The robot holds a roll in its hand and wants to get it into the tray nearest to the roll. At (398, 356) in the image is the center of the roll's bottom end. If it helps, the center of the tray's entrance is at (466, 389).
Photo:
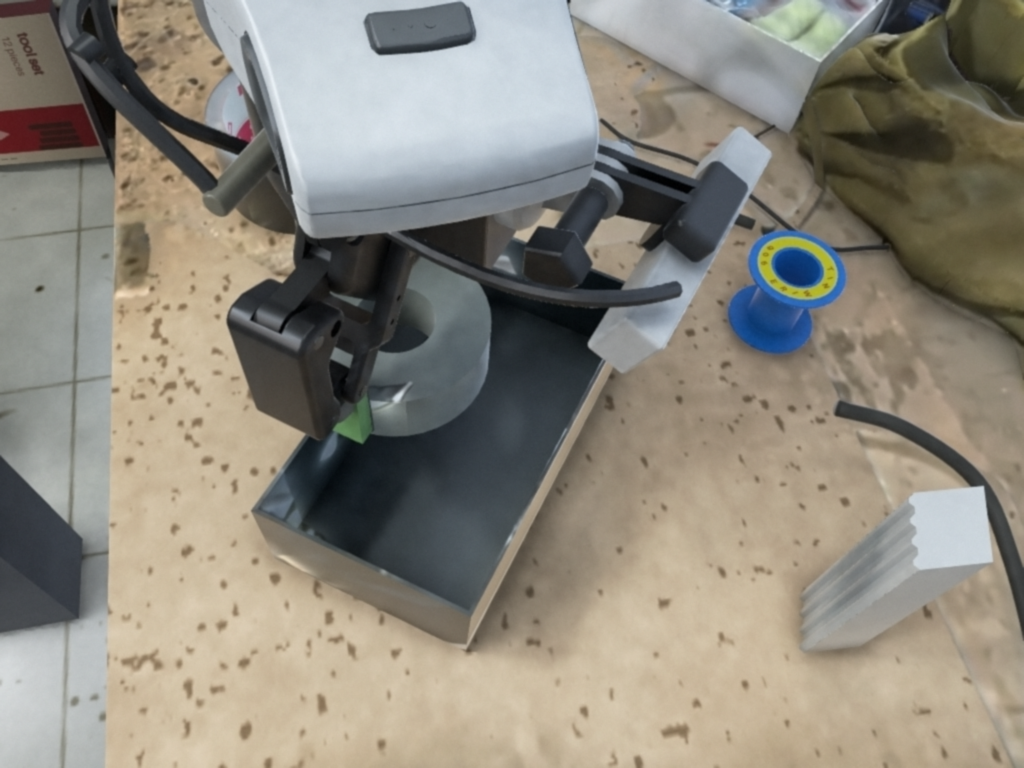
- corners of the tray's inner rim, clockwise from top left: (464, 217), (639, 290), (468, 616), (257, 508)
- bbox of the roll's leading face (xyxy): [306, 285, 488, 436]
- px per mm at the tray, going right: 2.3
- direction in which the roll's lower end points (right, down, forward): [-0.06, 0.53, 0.85]
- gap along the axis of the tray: 5.2 mm
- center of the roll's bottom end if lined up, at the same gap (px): (466, 383)
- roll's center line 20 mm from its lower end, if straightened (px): (395, 330)
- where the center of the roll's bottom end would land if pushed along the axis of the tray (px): (398, 362)

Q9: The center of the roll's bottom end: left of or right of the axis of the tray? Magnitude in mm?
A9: left, 29.5 mm

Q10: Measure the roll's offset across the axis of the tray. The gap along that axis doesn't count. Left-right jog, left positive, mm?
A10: -29.5 mm

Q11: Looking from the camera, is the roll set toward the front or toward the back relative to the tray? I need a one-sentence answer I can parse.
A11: It is set toward the back.

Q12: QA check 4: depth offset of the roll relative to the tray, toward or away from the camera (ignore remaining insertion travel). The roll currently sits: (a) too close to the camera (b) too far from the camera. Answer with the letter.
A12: b

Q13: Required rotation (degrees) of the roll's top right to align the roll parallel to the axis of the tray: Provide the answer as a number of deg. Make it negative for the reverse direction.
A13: 0
